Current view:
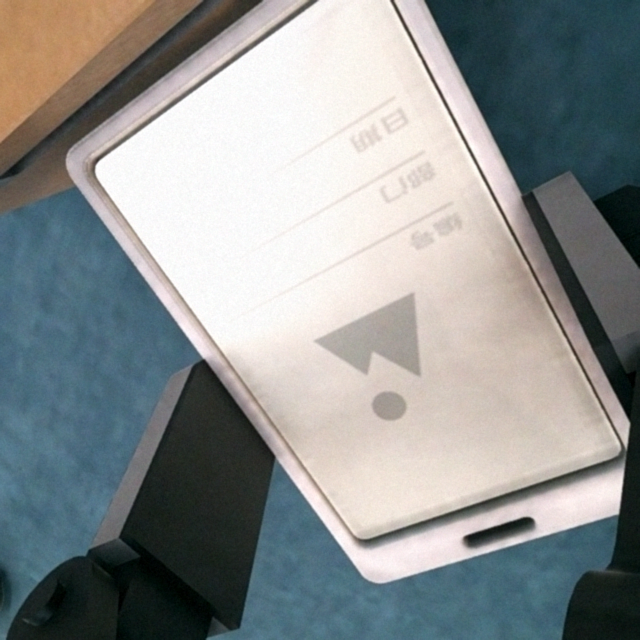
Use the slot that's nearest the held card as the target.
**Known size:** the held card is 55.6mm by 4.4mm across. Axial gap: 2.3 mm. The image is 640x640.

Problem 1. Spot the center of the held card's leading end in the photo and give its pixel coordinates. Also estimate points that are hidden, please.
(201, 50)
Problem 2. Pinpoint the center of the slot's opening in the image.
(119, 80)
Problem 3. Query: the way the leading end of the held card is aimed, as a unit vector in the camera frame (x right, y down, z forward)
[-0.53, -0.81, -0.28]
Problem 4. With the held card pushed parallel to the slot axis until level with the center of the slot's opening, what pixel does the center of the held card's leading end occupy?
(192, 34)
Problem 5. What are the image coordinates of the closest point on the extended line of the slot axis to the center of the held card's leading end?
(129, 96)
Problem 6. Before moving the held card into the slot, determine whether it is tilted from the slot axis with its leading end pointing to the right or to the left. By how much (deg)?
Left, 1 degree
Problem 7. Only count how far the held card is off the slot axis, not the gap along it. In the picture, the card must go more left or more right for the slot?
More left
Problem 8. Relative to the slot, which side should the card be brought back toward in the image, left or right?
Left
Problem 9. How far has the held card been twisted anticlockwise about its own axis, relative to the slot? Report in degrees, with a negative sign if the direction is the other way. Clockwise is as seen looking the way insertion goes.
-8
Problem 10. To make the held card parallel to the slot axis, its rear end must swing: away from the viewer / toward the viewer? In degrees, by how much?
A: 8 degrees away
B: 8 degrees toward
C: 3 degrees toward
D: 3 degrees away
C
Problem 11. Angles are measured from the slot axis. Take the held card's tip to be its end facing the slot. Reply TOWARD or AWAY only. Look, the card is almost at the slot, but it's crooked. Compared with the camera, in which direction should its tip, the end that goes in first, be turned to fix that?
AWAY
